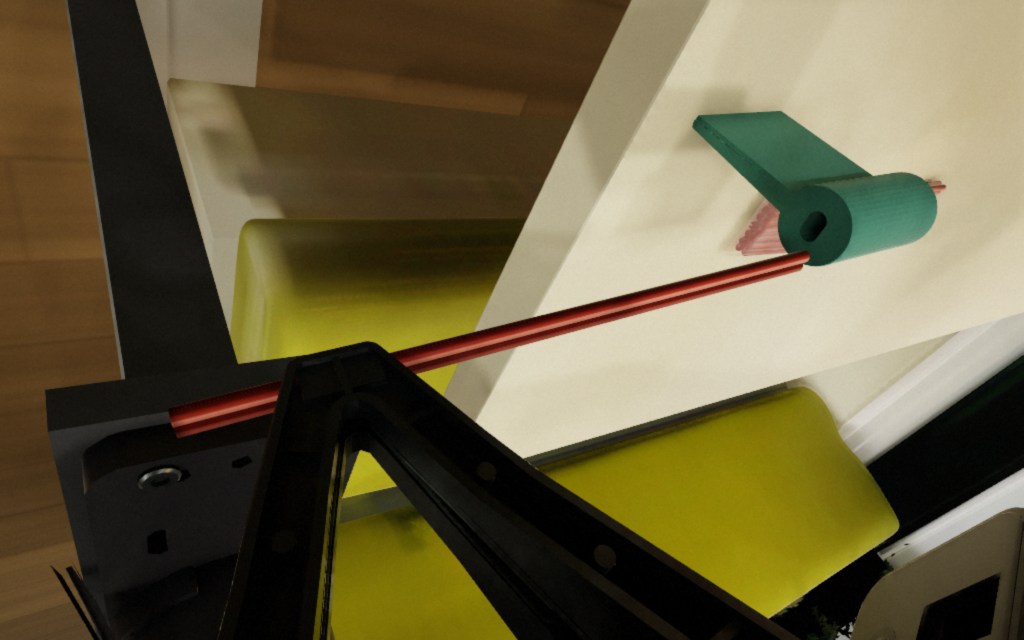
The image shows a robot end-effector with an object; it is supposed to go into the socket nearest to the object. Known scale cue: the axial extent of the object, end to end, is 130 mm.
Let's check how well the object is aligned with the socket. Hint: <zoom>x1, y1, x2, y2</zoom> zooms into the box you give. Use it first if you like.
<zoom>710, 110, 940, 340</zoom>
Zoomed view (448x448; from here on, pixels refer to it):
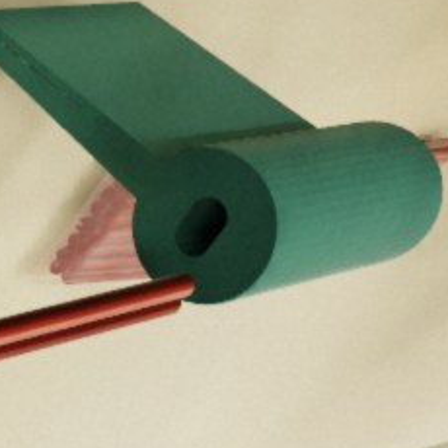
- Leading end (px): (177, 293)
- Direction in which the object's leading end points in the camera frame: [0.88, -0.22, 0.42]
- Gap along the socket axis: 10 mm
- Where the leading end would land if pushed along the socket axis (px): (230, 280)
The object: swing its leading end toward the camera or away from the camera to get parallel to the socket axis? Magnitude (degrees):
Away, 3°
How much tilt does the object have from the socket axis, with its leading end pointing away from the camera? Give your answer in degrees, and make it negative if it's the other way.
-3
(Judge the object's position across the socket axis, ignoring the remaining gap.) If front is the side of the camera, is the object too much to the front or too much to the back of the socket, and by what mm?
Too much to the front, 2 mm.
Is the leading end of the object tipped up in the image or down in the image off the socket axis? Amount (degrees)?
Up, 1°
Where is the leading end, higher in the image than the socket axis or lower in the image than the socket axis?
Lower
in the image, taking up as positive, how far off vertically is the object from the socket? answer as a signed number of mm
-7 mm
